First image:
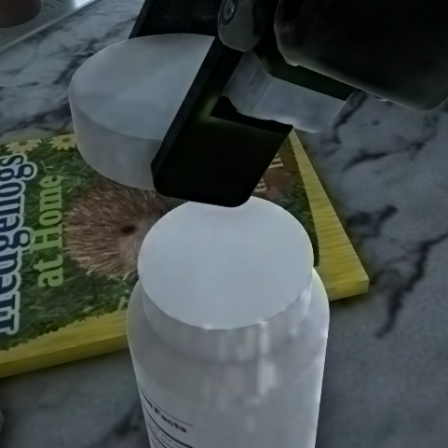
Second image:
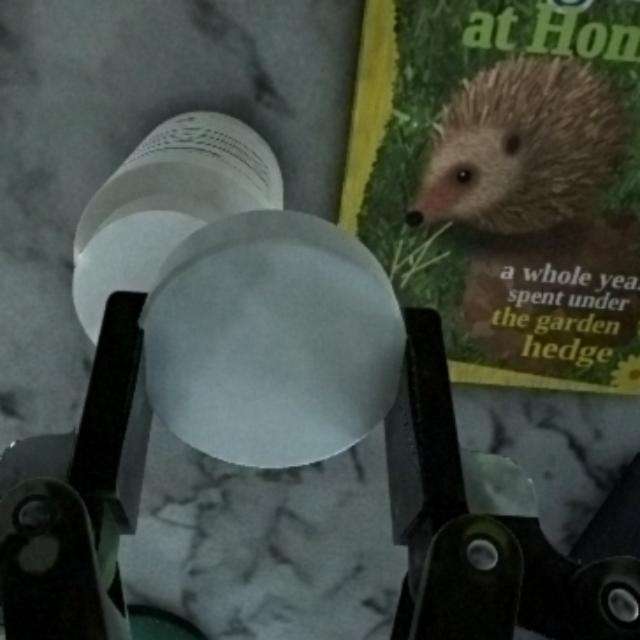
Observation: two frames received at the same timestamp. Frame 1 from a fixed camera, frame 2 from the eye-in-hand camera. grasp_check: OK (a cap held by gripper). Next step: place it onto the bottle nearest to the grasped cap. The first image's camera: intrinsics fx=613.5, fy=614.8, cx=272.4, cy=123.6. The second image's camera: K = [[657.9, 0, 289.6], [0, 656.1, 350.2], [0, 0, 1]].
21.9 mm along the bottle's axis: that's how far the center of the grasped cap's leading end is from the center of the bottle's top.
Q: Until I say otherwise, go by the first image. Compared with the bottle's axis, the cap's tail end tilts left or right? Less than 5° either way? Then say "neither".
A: neither

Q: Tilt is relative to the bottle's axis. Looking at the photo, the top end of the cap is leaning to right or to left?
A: right

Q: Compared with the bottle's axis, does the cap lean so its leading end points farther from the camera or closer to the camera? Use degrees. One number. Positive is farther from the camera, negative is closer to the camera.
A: -1

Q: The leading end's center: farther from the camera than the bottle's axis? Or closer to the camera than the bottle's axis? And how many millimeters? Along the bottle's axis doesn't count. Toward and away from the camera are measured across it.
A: Farther, 22 mm

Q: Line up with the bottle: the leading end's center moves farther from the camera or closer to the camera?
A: Closer
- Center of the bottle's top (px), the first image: (226, 253)
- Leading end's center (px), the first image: (177, 125)
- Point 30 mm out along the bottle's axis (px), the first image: (221, 155)
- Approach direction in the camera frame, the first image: [-0.01, 0.80, 0.60]
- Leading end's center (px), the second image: (272, 329)
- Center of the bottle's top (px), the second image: (166, 301)
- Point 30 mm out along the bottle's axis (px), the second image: (141, 370)
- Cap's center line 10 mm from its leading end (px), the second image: (271, 357)
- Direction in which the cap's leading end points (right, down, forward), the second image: [-0.01, -0.52, 0.85]
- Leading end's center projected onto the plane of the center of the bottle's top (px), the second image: (273, 283)
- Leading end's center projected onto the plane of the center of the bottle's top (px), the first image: (184, 193)
